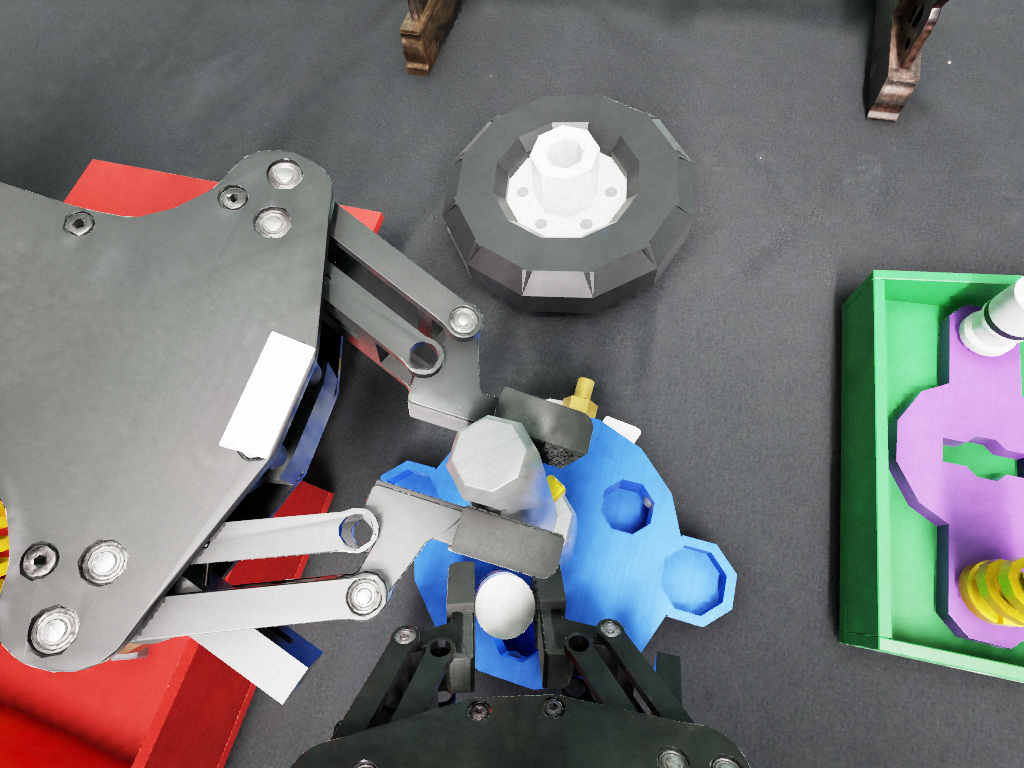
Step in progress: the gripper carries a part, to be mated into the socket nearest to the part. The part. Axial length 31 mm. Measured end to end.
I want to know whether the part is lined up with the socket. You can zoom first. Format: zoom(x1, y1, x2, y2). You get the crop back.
zoom(400, 520, 580, 700)
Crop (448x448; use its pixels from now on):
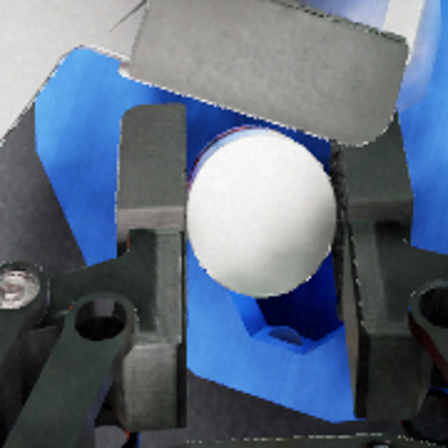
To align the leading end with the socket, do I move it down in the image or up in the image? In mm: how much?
down, 10.8 mm
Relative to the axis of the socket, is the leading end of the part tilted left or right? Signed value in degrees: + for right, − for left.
-10.2
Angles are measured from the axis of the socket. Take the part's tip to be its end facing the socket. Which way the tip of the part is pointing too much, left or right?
It points too much to the left.
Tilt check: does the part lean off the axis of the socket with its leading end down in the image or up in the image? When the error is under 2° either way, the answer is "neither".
up
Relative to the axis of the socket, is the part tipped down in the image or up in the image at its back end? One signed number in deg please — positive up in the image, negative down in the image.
-4.2
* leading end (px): (250, 193)
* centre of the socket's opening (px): (295, 275)
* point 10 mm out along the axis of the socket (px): (287, 279)
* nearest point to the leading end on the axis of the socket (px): (291, 277)
